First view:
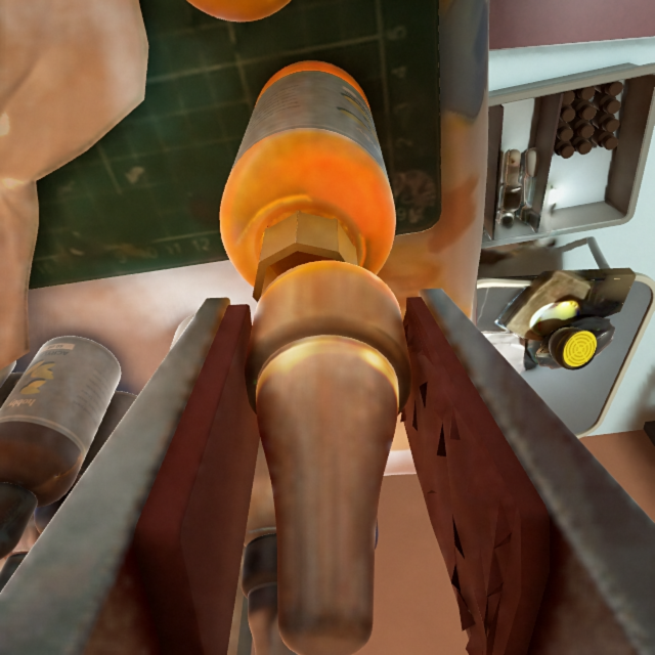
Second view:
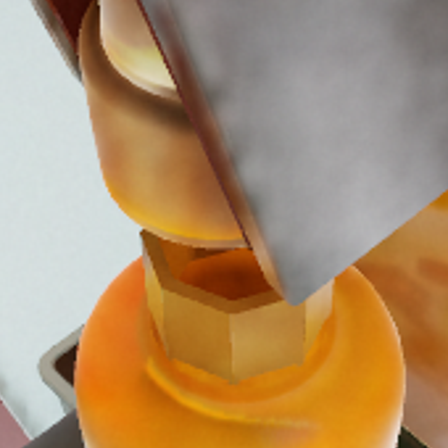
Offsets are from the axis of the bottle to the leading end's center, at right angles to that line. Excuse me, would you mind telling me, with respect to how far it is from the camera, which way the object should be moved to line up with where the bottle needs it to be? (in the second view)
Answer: Nearer the camera

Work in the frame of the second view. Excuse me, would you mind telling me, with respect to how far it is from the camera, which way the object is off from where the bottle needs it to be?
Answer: Too far from the camera

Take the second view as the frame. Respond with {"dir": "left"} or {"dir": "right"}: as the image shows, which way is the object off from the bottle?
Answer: {"dir": "left"}

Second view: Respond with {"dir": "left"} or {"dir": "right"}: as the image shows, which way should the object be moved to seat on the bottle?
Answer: {"dir": "right"}

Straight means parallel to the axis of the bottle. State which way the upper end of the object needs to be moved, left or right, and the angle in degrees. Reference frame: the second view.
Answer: Right, 3 degrees

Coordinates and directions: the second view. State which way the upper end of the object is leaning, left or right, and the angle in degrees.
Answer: Left, 3 degrees

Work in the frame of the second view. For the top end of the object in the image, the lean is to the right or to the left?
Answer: left

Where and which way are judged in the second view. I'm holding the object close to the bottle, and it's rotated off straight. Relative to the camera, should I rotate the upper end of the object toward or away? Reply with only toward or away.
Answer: away
